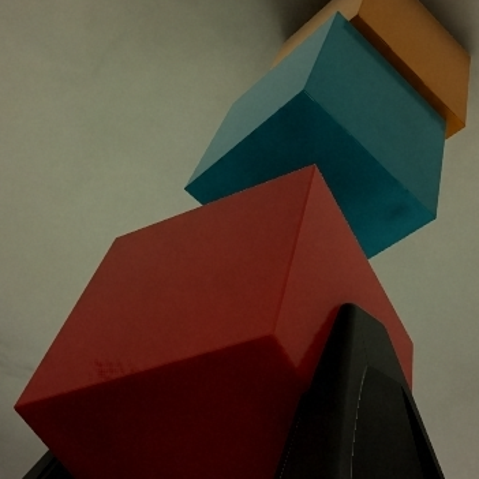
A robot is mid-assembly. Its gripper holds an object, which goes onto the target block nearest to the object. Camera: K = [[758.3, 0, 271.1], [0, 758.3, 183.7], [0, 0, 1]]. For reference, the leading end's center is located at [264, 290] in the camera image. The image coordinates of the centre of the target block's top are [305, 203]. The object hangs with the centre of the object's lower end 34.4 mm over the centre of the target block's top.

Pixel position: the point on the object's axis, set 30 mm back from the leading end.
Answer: [227, 421]
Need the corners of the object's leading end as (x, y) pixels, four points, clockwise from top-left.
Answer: [115, 237], [315, 162], [413, 343], [224, 392]
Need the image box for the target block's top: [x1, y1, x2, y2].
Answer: [182, 87, 438, 298]
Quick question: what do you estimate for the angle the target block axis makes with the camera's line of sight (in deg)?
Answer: 39 deg
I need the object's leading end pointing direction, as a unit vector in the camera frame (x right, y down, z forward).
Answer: [0.17, -0.51, 0.84]
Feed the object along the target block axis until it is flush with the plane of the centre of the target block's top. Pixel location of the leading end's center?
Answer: [304, 180]
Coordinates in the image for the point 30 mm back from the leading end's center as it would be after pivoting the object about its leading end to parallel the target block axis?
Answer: [214, 430]
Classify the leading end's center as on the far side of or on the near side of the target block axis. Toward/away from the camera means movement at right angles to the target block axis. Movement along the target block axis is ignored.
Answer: Near side
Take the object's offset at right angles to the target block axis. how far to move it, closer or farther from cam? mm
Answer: farther, 5.8 mm
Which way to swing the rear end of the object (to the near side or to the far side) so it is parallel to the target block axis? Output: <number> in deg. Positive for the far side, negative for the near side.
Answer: 5
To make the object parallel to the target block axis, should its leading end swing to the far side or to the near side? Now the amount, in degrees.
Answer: Near side, 5 deg
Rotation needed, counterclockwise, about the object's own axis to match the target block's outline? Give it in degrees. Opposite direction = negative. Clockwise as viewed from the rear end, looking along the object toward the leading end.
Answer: 18
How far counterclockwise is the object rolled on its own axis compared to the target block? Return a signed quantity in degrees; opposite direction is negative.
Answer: -18
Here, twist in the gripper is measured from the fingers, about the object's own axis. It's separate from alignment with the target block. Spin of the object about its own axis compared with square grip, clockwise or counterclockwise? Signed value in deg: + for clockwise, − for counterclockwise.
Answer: 2
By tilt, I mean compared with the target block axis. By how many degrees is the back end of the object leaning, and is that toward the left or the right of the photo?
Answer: 3°, toward the right.
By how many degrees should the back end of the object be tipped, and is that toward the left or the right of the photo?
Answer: 3°, toward the left.
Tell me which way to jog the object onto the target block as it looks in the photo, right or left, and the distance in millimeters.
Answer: Right, 1.8 millimeters
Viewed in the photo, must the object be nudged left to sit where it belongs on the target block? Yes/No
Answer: No
